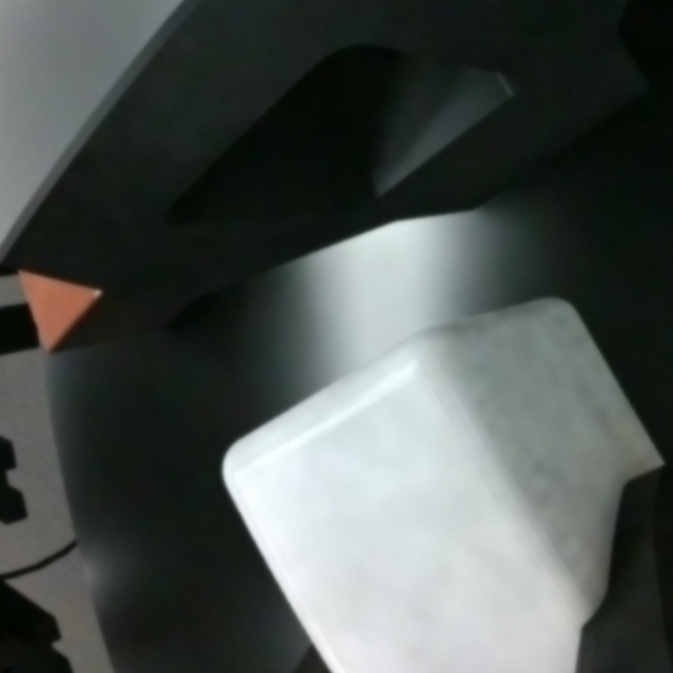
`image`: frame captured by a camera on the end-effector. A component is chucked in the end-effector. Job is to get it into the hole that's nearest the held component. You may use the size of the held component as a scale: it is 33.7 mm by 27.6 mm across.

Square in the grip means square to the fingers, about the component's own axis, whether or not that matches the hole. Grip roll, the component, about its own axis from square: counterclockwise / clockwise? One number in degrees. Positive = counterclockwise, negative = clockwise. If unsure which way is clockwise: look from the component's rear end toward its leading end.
-7

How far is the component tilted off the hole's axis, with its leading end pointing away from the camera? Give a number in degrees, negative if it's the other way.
2

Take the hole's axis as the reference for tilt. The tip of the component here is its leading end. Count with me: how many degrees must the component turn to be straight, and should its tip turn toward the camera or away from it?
2 degrees, toward the camera.

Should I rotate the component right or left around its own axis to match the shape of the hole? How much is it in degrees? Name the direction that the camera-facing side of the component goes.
left, 6°

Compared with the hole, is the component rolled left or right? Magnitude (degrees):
right, 6°
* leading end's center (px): (401,365)
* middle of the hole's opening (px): (355,146)
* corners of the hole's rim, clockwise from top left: (150,228), (343,38), (532,81), (363,209)
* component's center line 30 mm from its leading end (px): (554,628)
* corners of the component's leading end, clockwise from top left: (204,455), (427,318), (564,287), (387,391)
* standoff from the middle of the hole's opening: 22 mm
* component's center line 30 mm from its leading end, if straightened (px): (554,625)
